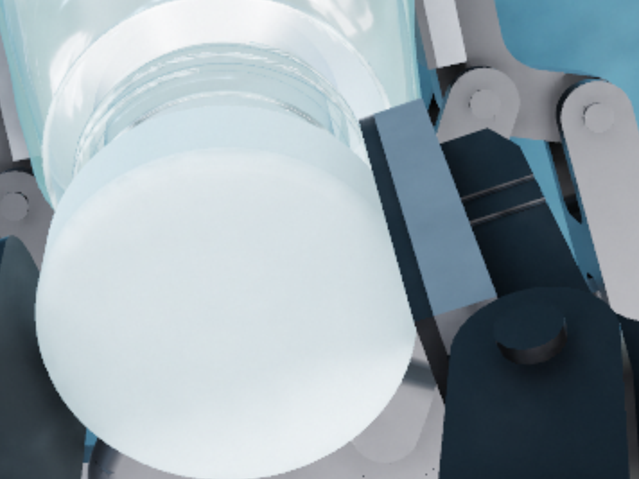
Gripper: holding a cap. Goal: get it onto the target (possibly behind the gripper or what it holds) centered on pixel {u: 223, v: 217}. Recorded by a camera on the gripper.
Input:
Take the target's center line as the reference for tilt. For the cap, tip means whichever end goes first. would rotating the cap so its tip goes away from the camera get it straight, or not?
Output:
no
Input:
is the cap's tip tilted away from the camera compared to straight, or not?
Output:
yes
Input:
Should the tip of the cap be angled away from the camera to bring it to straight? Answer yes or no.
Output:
no
